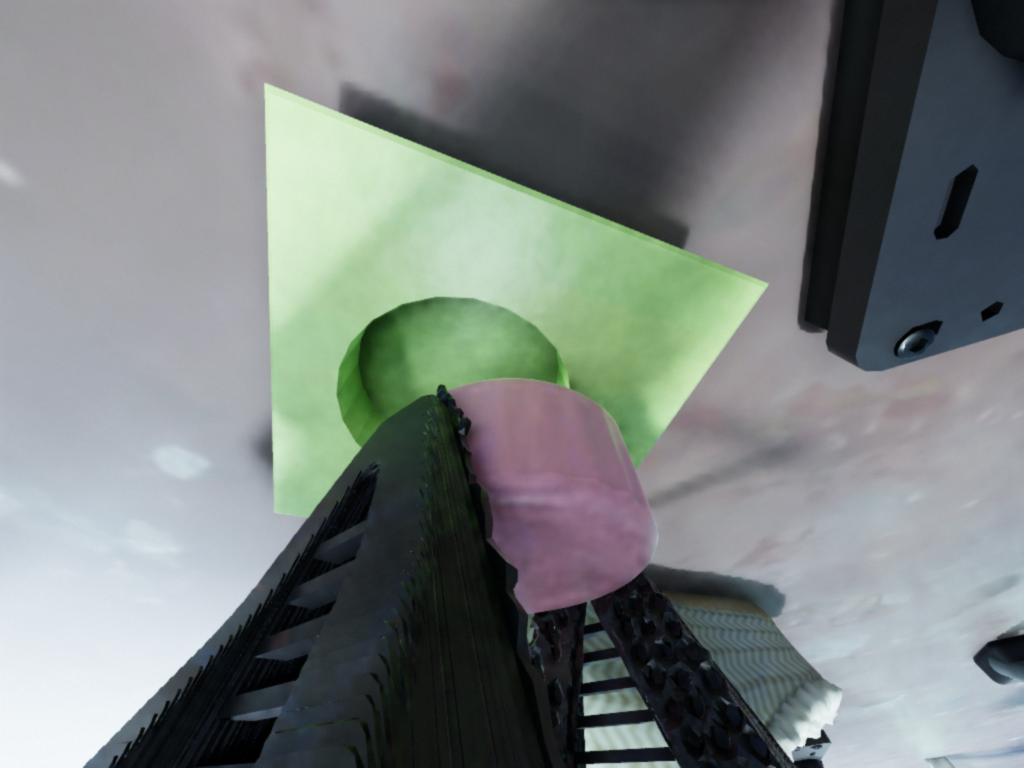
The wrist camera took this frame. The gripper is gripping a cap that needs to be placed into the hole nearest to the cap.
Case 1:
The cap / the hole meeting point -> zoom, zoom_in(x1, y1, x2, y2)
zoom_in(240, 150, 810, 720)
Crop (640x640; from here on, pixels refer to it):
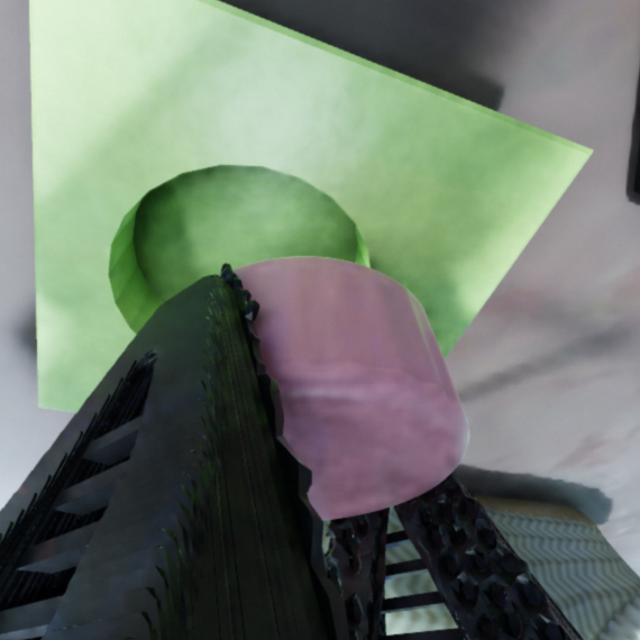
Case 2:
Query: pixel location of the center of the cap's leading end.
[299, 346]
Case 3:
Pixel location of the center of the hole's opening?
[244, 290]
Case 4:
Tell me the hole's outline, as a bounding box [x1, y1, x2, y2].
[108, 164, 371, 379]
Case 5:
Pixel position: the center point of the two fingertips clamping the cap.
[302, 360]
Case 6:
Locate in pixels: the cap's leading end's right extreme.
[419, 345]
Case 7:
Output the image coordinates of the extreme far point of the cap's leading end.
[294, 407]
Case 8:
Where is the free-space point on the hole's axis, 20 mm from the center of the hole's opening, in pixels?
[236, 359]
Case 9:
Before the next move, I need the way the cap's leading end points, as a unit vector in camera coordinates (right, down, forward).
[-0.05, -0.66, 0.75]
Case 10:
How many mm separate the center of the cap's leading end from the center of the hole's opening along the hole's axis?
8 mm
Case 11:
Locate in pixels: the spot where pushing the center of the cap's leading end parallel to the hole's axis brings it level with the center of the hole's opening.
[297, 322]
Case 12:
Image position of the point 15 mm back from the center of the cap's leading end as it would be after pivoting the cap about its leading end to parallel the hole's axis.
[304, 405]
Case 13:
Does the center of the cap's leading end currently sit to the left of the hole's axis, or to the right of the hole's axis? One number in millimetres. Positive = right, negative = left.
12
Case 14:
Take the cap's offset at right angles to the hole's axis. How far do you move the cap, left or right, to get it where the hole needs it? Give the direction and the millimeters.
12 mm left
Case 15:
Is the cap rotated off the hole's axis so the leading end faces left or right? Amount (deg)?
0°
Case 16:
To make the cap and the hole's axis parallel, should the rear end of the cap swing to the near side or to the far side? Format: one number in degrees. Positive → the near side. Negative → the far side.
10
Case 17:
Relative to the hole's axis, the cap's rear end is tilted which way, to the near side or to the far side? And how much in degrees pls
10° to the far side
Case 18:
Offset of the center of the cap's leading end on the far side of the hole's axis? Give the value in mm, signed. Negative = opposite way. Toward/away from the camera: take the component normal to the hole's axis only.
9
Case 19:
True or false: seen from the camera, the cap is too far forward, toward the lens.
False
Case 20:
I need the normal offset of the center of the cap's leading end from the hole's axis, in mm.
15
